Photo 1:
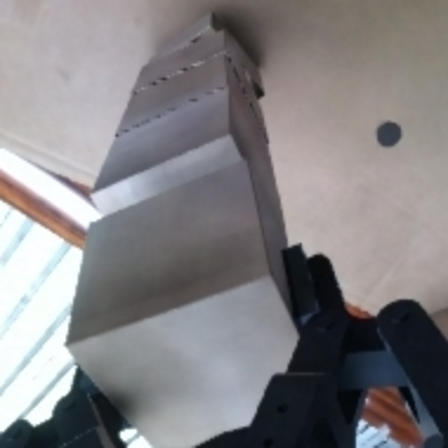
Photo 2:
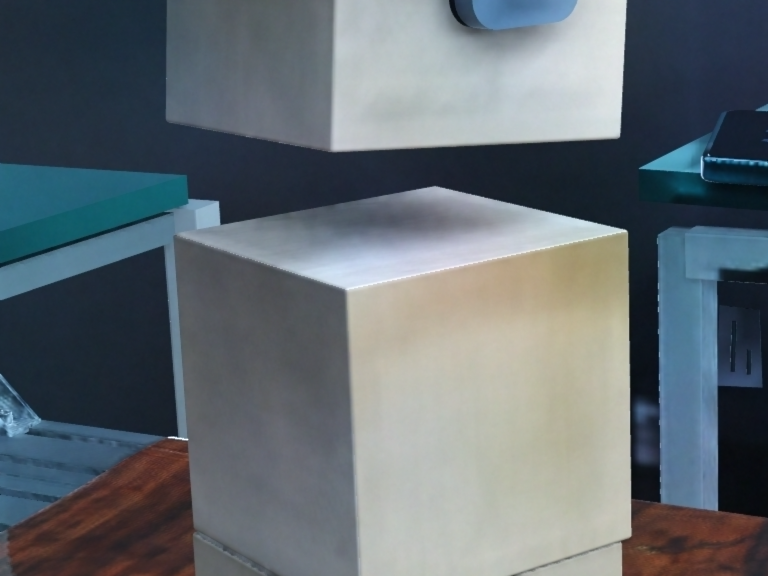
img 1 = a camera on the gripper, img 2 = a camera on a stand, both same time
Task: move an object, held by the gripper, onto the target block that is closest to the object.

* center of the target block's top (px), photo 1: (193, 230)
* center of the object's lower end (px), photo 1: (201, 255)
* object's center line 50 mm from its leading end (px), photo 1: (208, 359)
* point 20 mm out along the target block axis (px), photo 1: (191, 259)
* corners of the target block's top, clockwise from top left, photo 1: (87, 194), (231, 132), (293, 264), (160, 311)
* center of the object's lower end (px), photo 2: (387, 130)
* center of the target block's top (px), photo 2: (395, 231)
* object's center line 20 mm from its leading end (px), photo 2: (389, 19)
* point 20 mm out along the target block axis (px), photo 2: (391, 122)
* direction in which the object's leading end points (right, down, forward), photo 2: [-0.02, 0.99, 0.17]
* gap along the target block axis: 18.0 mm
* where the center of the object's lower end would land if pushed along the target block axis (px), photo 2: (392, 227)
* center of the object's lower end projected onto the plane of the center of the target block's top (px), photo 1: (202, 230)
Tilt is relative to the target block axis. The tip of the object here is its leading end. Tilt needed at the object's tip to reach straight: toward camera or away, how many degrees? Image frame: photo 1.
Away, 4°
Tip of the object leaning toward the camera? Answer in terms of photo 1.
Yes
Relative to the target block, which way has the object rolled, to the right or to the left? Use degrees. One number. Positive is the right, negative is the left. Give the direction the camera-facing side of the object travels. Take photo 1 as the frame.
1
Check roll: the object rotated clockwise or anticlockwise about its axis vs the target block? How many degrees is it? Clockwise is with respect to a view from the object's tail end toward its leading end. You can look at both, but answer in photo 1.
clockwise, 1°
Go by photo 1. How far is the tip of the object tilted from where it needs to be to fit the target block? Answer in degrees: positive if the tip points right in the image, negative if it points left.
-4°
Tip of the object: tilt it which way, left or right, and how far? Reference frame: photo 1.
4° to the right
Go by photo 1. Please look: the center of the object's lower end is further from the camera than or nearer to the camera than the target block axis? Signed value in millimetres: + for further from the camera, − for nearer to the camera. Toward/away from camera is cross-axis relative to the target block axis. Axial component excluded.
-0.3
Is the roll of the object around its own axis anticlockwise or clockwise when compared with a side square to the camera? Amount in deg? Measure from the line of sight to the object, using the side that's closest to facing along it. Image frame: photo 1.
anticlockwise, 21°
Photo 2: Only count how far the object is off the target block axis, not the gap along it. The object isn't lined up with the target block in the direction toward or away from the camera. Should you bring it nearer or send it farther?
Nearer
